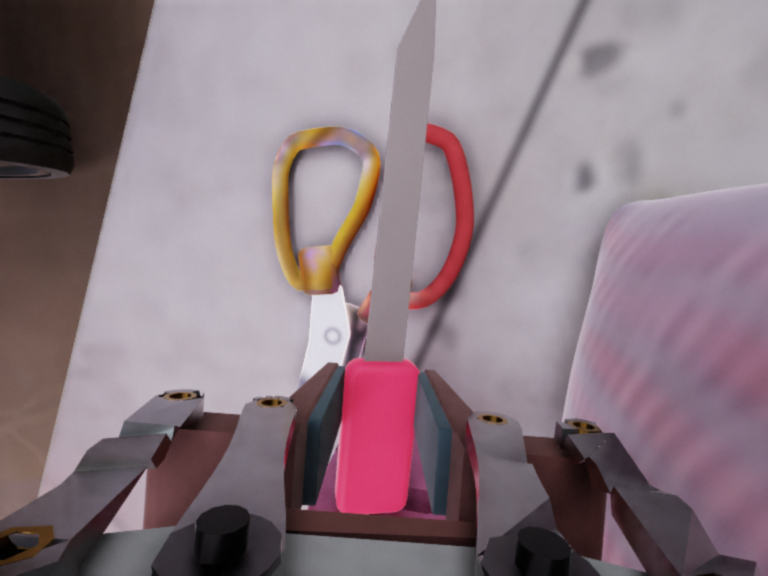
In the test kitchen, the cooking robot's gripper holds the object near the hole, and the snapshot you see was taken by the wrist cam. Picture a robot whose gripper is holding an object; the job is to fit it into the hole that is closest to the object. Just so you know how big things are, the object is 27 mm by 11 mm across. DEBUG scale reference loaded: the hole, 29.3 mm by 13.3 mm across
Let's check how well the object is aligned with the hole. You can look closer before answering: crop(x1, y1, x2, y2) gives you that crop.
crop(180, 236, 520, 576)
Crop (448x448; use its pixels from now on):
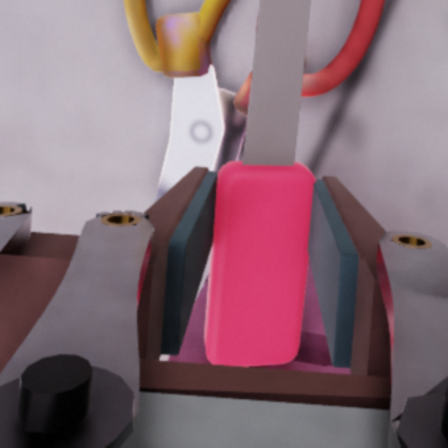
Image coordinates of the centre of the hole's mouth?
(287, 343)
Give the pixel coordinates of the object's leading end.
(250, 356)
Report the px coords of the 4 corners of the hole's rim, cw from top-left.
(244, 321), (336, 337), (335, 368), (236, 350)
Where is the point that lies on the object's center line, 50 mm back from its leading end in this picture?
(265, 192)
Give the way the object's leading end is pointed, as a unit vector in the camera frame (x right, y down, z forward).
[-0.09, 0.99, 0.14]
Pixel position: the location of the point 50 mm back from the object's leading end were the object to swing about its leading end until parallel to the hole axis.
(263, 195)
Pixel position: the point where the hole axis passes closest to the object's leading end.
(287, 340)
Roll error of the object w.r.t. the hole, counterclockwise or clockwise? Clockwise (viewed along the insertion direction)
counterclockwise
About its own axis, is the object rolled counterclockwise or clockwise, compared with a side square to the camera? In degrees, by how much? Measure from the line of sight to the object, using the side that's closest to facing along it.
counterclockwise, 14°
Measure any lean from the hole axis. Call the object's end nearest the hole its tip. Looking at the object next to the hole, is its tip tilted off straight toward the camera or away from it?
Its tip is tilted off toward the camera.
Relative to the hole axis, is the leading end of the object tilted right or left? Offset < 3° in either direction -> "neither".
neither
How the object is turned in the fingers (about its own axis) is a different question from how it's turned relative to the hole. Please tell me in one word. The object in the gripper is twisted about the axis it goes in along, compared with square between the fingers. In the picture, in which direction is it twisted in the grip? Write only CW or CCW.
CCW
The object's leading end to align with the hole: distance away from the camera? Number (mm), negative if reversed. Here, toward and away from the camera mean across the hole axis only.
+9
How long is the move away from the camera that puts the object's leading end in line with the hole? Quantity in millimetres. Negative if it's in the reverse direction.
+9
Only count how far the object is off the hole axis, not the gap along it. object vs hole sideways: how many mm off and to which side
11 mm, left
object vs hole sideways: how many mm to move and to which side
11 mm, right
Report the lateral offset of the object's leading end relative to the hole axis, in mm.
14 mm
